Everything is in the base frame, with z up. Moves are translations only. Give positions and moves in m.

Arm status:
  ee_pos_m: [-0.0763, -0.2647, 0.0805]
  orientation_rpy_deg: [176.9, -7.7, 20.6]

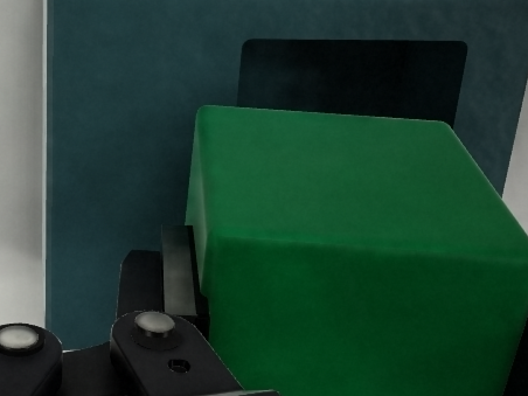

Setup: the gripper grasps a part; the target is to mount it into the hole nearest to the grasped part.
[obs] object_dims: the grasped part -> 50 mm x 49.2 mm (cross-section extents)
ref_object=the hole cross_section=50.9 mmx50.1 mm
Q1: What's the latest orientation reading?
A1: [176.9, -7.7, 20.6]
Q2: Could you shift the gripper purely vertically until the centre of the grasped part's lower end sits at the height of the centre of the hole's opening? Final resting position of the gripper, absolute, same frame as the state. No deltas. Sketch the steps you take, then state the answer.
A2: Now at [-0.0763, -0.2647, 0.0805]
Move by [0.0000, 0.0000, -0.0180]
x: -0.0763 + 0.0000 = -0.0763
y: -0.2647 + 0.0000 = -0.2647
z: 0.0805 - 0.0180 = 0.0625
Final answer: [-0.0763, -0.2647, 0.0625]
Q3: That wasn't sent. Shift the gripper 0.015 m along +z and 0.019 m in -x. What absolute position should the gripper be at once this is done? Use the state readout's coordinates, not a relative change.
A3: [-0.0953, -0.2647, 0.0955]
